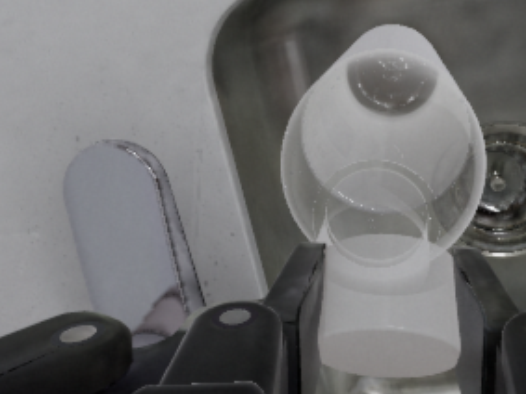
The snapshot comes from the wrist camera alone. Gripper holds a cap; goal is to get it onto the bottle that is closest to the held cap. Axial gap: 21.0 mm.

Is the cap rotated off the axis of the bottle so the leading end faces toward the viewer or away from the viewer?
Toward
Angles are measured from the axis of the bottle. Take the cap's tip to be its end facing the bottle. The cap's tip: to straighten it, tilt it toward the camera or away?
Away, by 34°.
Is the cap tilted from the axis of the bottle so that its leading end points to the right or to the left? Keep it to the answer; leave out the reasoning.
Left
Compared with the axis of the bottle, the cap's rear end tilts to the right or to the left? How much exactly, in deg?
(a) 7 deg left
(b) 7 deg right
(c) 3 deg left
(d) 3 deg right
d
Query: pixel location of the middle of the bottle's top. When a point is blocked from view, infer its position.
(375, 223)
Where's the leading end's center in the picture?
(386, 268)
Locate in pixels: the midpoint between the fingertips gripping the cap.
(385, 287)
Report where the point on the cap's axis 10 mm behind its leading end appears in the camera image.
(385, 315)
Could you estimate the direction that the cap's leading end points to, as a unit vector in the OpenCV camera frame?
[0.06, -0.73, 0.68]
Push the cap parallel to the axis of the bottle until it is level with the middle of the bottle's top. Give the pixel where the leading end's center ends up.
(388, 224)
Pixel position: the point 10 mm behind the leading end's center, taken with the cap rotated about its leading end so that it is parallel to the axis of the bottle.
(385, 295)
